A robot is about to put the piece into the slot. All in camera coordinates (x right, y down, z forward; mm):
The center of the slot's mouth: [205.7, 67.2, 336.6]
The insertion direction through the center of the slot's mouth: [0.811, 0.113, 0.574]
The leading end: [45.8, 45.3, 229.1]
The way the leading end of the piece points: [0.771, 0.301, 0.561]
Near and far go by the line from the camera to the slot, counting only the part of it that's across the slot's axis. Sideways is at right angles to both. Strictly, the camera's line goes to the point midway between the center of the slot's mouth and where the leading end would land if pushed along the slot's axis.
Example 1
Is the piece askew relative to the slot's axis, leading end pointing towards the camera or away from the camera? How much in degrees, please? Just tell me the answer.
Away, 3°
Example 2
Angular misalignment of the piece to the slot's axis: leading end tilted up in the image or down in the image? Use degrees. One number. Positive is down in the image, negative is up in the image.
11
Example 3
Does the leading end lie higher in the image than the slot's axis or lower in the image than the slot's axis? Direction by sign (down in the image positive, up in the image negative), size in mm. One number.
-1
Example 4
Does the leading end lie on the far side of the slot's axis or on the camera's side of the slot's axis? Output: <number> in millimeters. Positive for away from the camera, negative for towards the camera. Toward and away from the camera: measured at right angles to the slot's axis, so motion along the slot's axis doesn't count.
5
